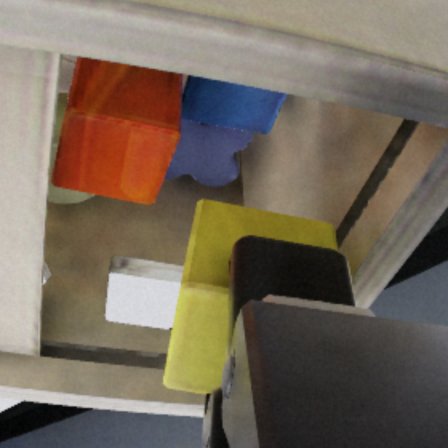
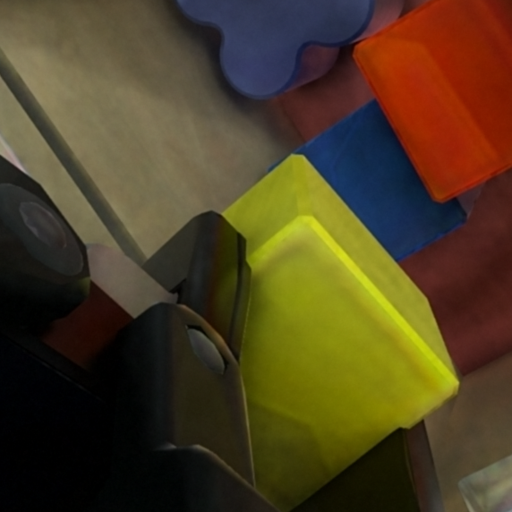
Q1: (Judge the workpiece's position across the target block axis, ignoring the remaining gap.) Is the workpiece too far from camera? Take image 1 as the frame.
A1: No

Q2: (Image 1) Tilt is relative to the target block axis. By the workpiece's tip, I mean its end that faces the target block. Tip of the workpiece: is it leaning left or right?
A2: Right.

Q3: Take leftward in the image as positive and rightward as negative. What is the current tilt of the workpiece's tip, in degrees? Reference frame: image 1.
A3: -5.0°

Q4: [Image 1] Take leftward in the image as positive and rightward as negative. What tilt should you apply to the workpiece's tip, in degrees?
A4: 5.0°

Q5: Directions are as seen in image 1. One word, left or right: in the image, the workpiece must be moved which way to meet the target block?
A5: left

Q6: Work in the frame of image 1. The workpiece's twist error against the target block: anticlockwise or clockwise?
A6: The twist error is anticlockwise.

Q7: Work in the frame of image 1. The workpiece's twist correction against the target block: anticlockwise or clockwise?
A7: The twist correction is clockwise.

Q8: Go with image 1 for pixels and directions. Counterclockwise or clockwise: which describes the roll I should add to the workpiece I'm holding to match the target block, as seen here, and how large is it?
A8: Clockwise, 5.5°.

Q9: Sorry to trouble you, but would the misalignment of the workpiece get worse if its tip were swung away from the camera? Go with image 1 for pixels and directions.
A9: Yes

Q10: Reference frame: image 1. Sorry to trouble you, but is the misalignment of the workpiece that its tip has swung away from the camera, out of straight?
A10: Yes

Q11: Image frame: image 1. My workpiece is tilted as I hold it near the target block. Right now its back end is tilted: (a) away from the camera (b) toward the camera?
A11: b
